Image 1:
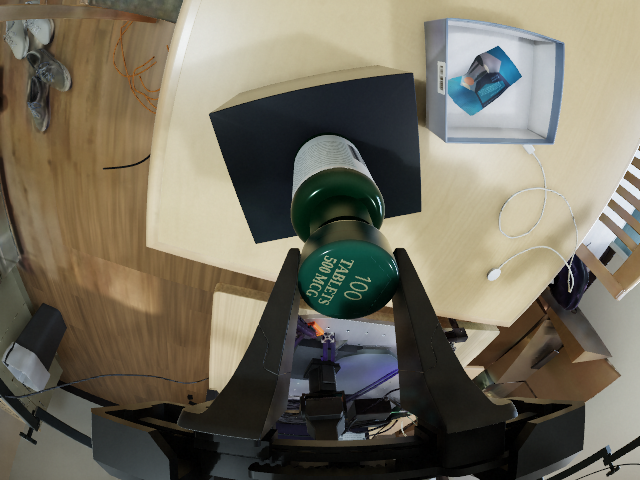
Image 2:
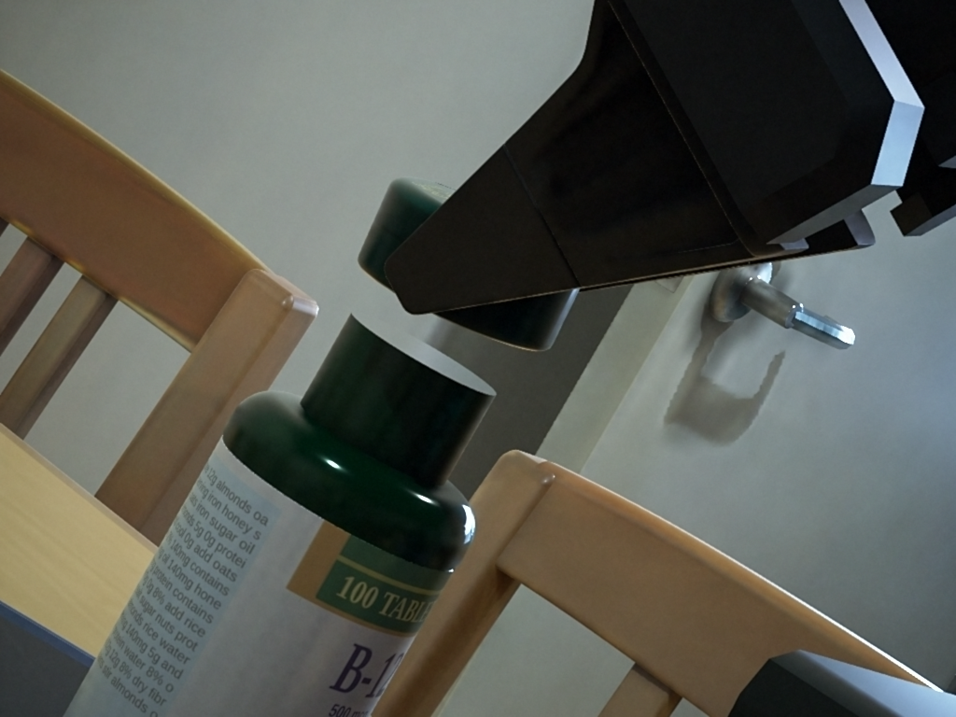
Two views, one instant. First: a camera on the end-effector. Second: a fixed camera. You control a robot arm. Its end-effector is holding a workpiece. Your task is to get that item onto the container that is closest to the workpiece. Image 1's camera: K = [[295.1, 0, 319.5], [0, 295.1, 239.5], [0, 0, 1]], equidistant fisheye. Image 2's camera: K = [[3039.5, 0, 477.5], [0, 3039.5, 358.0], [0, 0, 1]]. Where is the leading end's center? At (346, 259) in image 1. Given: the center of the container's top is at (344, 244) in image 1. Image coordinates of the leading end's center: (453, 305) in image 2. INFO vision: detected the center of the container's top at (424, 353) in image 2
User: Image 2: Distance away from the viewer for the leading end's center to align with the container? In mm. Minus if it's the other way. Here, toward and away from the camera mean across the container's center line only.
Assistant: 0.4
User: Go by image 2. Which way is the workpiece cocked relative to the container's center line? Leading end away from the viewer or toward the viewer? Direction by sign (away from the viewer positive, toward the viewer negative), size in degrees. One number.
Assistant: 3
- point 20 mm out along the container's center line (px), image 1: (350, 273)
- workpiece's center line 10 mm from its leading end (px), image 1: (347, 274)
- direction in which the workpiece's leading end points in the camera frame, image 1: [0.03, -0.53, 0.85]
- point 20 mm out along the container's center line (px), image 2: (477, 259)
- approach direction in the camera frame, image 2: [-0.50, 0.86, 0.11]
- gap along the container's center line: 10.4 mm
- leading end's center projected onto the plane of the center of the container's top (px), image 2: (425, 353)
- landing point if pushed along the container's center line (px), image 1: (343, 245)
